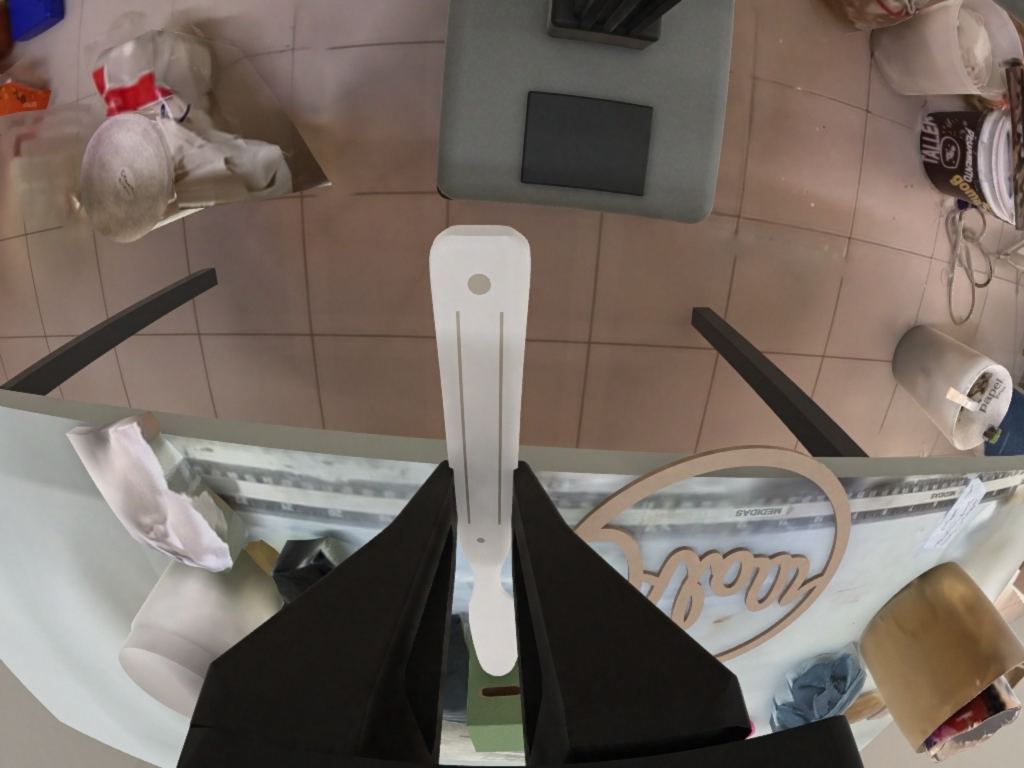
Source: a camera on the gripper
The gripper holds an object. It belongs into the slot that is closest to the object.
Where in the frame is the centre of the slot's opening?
[501, 691]
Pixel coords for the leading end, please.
[497, 674]
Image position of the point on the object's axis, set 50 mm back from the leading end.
[496, 631]
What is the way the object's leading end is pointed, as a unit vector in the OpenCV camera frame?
[-0.02, 0.78, 0.62]
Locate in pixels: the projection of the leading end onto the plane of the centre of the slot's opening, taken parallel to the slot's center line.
[501, 691]
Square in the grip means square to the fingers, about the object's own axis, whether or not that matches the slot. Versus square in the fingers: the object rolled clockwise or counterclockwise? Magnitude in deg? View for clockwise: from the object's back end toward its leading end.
clockwise, 1°
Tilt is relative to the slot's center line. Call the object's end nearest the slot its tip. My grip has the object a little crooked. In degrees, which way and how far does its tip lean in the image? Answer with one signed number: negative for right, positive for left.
4°
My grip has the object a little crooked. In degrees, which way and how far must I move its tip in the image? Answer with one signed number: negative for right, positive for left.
-4°
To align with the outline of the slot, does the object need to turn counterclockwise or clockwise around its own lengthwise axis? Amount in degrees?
counterclockwise, 2°
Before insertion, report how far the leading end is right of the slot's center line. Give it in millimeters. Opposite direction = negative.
0
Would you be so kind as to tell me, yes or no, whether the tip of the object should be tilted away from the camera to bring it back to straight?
No
